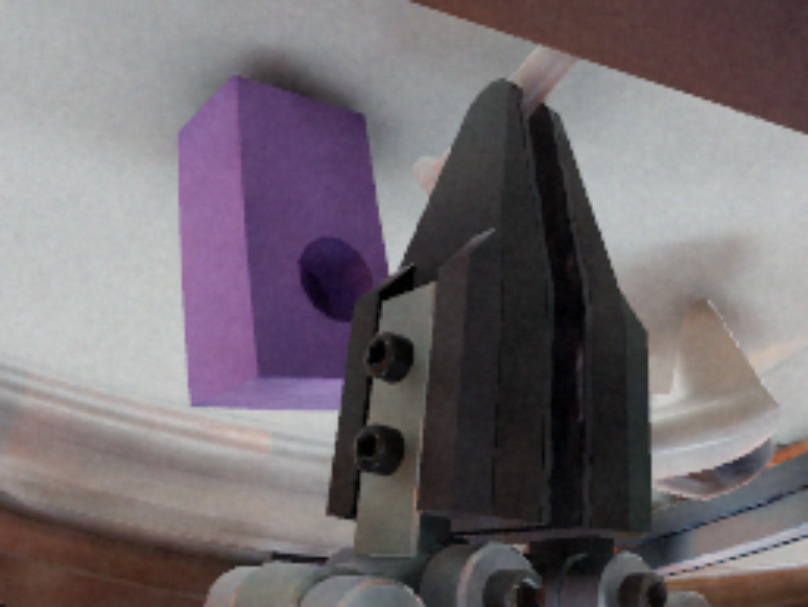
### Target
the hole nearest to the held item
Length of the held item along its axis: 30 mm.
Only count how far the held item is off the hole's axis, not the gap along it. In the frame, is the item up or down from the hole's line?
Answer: It's up from the line in the frame.
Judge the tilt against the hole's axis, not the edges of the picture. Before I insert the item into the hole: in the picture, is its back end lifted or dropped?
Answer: Lifted
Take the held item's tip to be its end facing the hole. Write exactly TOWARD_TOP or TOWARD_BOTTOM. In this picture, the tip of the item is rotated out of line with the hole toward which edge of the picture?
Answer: TOWARD_BOTTOM
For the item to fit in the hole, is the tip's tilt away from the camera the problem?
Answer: No
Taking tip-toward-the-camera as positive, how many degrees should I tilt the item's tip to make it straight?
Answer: -16.8 degrees
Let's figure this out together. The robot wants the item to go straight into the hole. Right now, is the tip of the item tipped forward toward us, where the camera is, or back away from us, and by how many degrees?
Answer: Forward toward us, 16.8 degrees.
